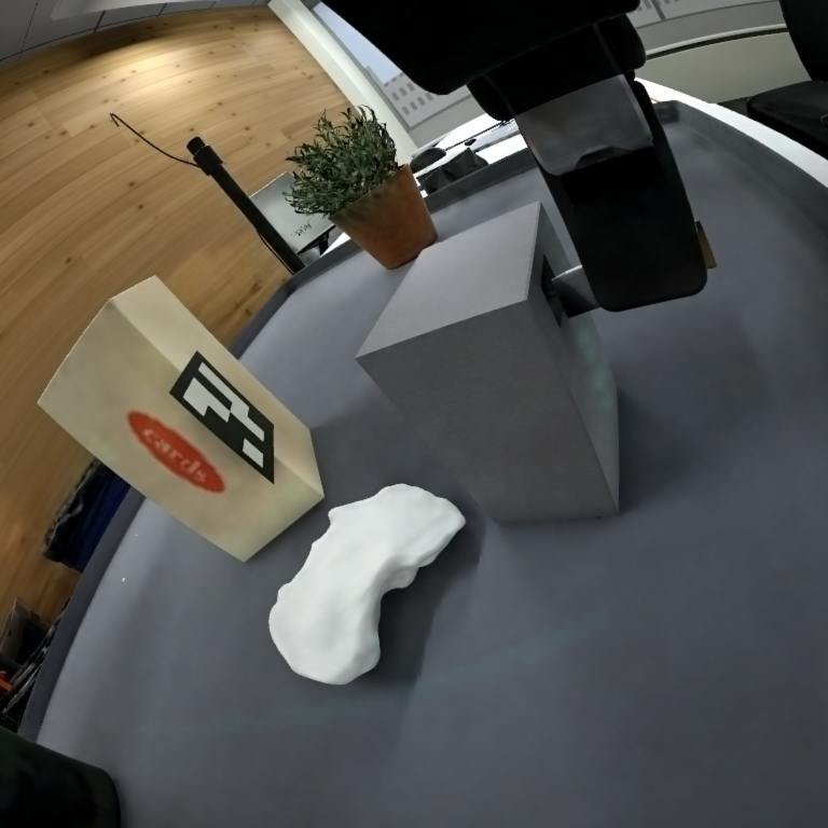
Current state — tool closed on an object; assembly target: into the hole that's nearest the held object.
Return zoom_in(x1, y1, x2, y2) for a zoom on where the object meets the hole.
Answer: zoom_in(510, 190, 740, 420)
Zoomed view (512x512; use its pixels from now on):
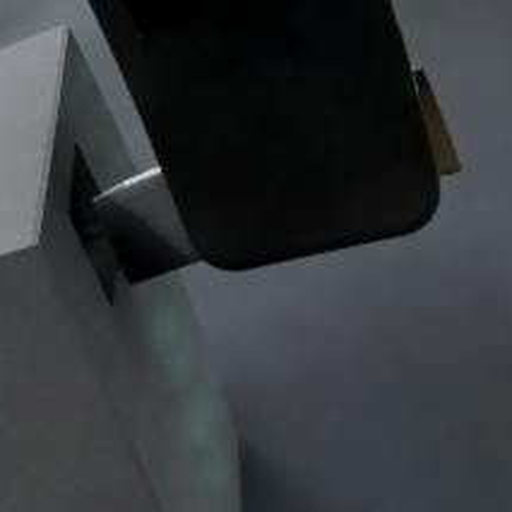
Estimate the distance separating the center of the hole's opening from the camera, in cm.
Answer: 8.9 cm
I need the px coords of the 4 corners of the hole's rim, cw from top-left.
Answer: [75, 139], [116, 227], [113, 311], [67, 214]
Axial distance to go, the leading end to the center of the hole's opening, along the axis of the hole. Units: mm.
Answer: 2.7 mm
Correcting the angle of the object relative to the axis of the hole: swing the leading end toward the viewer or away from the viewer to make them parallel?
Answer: Toward
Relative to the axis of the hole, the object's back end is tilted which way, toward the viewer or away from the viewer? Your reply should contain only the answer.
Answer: Toward
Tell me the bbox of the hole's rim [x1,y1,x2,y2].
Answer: [67, 139, 116, 311]
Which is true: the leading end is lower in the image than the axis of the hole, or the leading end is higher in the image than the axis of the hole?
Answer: Lower
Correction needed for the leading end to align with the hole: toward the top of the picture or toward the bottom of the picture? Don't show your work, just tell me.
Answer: Up
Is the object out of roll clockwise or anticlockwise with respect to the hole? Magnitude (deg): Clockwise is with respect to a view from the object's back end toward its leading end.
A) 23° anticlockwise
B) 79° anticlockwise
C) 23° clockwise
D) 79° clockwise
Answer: C
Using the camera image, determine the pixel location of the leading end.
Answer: [126, 231]
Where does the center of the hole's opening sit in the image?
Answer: [94, 221]
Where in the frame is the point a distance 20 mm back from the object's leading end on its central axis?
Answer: [318, 158]
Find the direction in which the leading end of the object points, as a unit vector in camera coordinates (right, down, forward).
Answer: [-0.70, 0.22, 0.68]
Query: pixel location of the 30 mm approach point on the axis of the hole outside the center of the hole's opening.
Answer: [393, 138]
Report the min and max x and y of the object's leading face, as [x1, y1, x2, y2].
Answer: [90, 181, 158, 288]
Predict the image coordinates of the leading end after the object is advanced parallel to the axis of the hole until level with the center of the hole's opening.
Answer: [101, 238]
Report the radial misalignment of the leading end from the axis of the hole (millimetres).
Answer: 1.9
